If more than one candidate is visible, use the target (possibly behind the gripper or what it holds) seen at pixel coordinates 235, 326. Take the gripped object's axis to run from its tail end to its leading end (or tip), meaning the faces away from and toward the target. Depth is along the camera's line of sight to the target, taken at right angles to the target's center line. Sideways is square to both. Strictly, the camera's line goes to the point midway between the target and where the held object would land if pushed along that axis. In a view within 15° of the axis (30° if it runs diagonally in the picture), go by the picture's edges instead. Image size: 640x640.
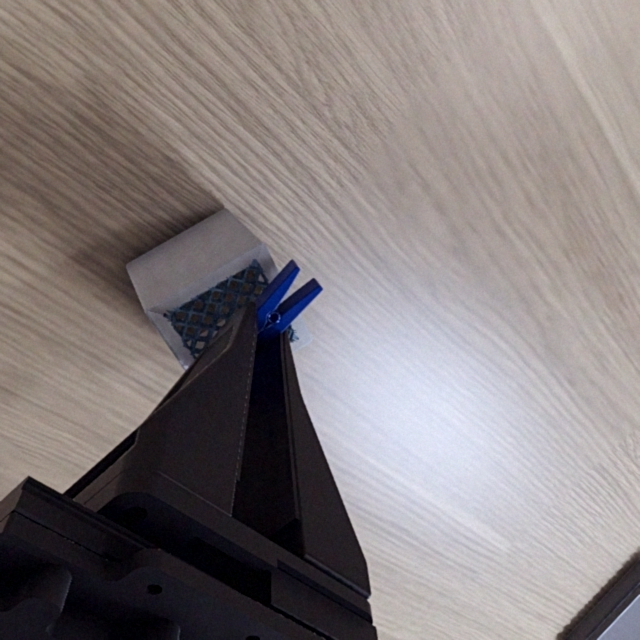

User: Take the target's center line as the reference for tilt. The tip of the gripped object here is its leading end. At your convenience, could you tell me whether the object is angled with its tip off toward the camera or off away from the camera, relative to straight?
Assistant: Away
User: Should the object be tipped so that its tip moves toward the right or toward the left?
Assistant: Its tip should move toward the left.
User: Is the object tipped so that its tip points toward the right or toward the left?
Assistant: Its tip points toward the right.
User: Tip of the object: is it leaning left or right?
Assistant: Right.
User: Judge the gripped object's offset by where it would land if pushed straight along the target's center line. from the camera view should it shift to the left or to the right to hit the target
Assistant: to the left
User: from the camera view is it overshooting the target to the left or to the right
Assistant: to the right
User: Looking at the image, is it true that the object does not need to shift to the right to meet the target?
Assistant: Yes
